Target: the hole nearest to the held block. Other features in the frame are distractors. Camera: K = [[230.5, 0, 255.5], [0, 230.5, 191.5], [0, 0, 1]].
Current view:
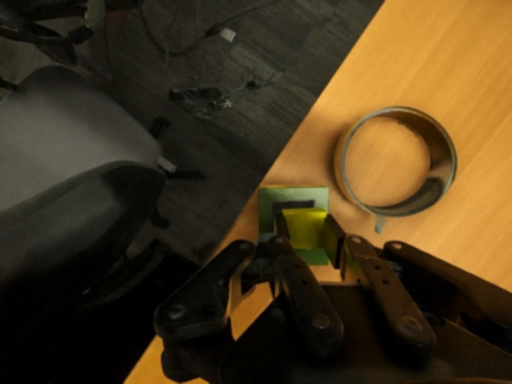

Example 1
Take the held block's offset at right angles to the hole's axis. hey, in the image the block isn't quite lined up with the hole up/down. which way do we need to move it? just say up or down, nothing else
up
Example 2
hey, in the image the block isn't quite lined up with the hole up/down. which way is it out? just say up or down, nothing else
down
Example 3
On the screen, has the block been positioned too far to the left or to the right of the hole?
It has been positioned too far to the right.
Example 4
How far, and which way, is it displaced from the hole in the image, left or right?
5.7 mm right
